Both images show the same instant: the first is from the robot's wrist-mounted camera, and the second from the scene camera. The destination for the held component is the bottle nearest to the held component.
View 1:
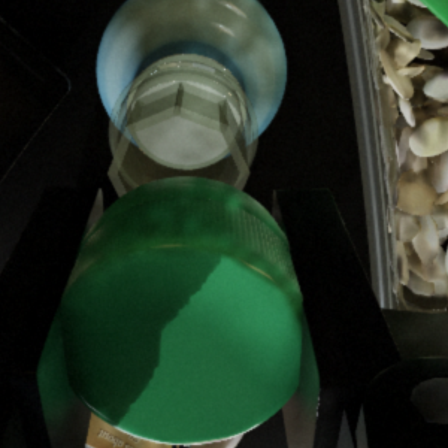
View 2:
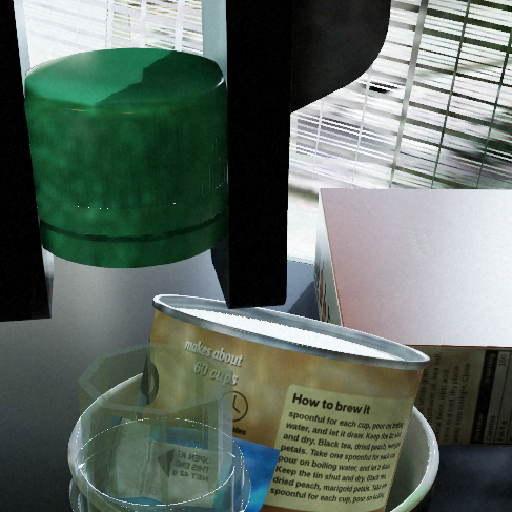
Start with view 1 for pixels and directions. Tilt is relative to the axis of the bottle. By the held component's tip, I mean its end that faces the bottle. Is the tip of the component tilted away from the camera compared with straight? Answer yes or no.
yes
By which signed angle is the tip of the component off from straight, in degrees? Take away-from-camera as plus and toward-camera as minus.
+5°
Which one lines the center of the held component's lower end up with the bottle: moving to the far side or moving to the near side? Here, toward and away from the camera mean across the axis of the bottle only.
near side
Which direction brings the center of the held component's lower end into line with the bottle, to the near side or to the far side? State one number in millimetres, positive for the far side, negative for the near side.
-5.1
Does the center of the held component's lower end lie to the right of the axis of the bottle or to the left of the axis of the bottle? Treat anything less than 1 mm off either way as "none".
right
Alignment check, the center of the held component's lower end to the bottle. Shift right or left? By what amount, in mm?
2.4 mm left
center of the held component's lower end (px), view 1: (186, 272)
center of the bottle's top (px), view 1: (178, 174)
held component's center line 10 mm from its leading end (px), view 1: (184, 313)
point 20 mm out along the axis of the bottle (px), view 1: (170, 238)
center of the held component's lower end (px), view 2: (132, 224)
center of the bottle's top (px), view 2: (155, 376)
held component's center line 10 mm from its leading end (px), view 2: (127, 146)
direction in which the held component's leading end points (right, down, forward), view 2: [0.02, 0.79, 0.61]
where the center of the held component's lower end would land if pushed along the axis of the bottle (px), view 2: (139, 359)
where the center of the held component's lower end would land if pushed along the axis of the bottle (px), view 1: (191, 206)
